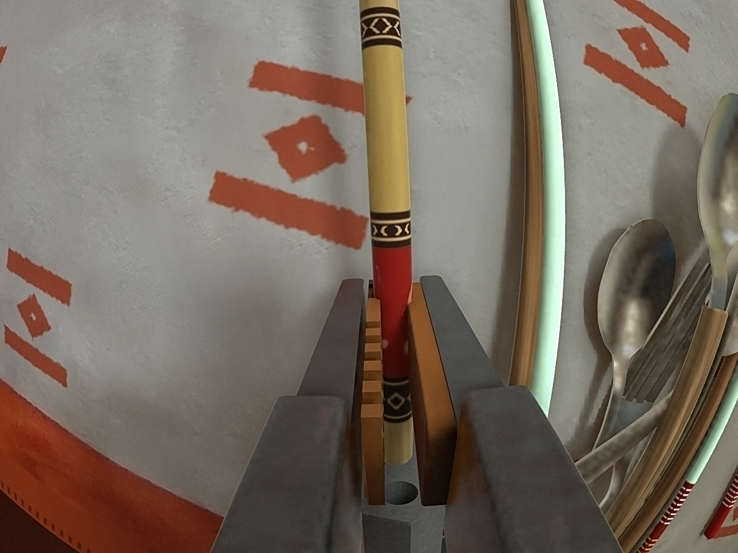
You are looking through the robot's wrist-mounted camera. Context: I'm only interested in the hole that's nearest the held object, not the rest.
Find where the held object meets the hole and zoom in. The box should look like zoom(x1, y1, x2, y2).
zoom(280, 323, 510, 553)
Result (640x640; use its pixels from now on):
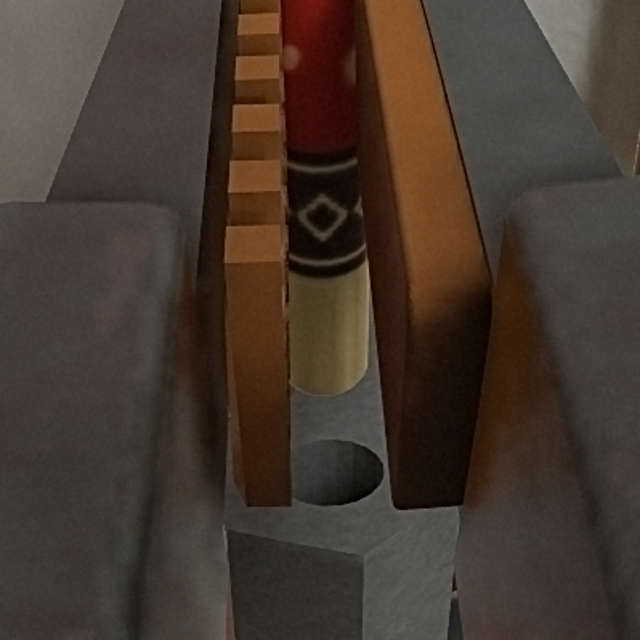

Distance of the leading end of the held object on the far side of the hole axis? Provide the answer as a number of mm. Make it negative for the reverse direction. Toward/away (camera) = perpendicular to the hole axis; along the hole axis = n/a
+3

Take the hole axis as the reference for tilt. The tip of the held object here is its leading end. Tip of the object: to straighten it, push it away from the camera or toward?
Toward

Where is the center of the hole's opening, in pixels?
(329, 471)

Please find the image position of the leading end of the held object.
(324, 371)

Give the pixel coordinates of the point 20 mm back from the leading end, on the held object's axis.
(320, 163)

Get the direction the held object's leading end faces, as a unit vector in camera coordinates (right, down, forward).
[0.05, 0.95, 0.30]

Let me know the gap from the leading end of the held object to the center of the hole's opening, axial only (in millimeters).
8

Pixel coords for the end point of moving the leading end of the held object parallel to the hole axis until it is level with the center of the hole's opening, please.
(325, 447)

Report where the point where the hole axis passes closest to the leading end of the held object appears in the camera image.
(329, 395)
